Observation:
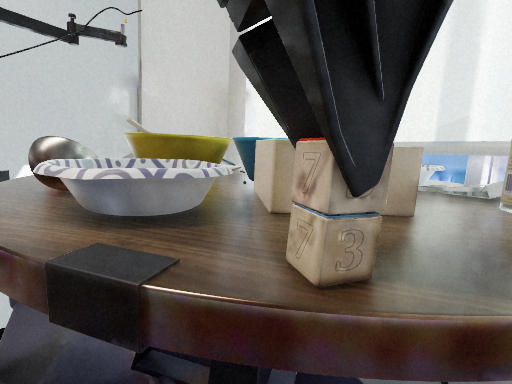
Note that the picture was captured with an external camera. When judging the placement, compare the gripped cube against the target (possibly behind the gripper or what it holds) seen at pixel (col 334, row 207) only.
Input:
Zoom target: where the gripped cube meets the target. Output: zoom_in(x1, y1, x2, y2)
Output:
zoom_in(250, 120, 420, 290)
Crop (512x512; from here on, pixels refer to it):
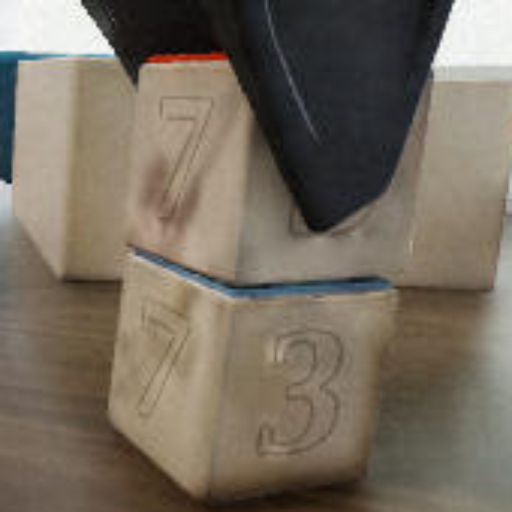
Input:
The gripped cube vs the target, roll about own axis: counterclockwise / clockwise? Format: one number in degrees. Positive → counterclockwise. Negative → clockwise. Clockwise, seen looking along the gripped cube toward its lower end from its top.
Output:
1
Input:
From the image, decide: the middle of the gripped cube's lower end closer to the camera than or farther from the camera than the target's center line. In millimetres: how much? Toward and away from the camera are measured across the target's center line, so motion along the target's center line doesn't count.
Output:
Can't tell exactly from this view: somewhere between 4 mm closer and 7 mm farther. I'd look again from closer, or from another side.
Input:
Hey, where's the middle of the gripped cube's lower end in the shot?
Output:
[257, 259]
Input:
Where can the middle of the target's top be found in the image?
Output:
[255, 263]
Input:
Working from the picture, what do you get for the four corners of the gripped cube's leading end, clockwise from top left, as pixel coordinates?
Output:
[120, 246], [277, 239], [413, 274], [231, 287]
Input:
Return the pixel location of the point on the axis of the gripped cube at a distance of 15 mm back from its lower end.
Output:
[264, 159]
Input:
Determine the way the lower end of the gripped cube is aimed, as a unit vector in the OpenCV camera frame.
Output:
[-0.02, 0.99, 0.14]
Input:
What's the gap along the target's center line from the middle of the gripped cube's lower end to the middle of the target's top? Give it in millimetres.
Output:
1 mm
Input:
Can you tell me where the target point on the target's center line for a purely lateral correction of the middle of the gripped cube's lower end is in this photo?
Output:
[255, 259]
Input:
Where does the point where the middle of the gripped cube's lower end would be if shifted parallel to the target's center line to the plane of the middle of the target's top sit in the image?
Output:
[257, 263]
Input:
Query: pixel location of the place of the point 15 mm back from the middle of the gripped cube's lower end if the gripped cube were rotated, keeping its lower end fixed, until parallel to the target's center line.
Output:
[267, 159]
